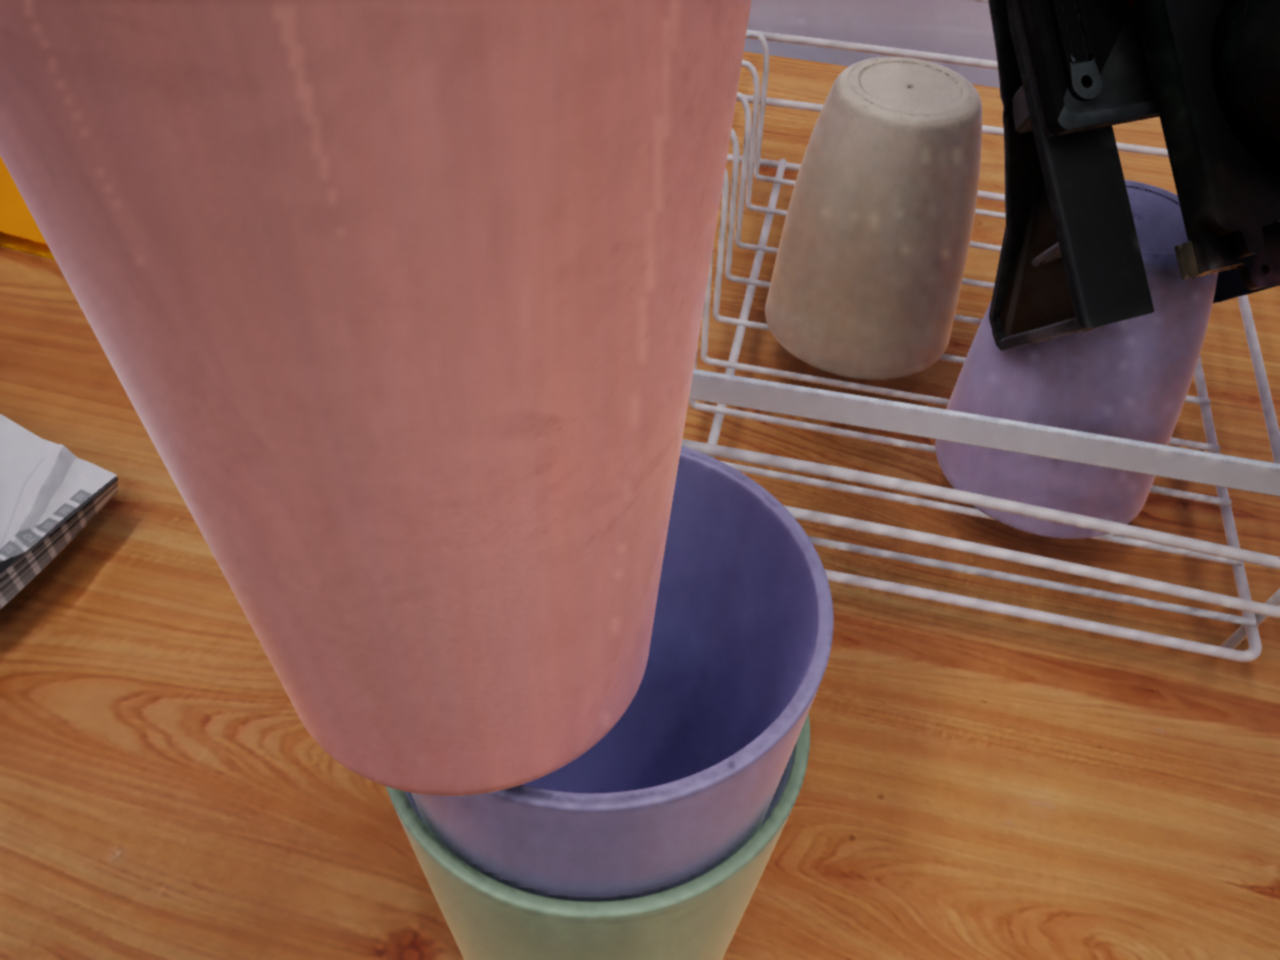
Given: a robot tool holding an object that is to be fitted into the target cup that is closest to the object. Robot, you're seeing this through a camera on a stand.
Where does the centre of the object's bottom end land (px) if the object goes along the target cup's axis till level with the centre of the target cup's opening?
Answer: (473, 660)
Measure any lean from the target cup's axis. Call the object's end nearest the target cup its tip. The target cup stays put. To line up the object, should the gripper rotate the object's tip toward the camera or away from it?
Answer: Rotate the tip 3° away from the camera.
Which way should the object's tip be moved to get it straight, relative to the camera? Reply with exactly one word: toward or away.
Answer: away
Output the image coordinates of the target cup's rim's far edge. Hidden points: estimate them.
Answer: (580, 440)
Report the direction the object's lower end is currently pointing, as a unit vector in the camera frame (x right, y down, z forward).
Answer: [0.01, 0.75, 0.66]
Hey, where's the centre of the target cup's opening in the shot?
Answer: (595, 593)
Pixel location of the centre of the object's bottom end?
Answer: (472, 650)
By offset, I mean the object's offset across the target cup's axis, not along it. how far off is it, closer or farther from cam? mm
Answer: closer, 13.4 mm
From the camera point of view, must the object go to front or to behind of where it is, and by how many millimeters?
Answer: To behind, 13.4 mm
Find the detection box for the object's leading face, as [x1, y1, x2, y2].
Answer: [294, 529, 647, 801]
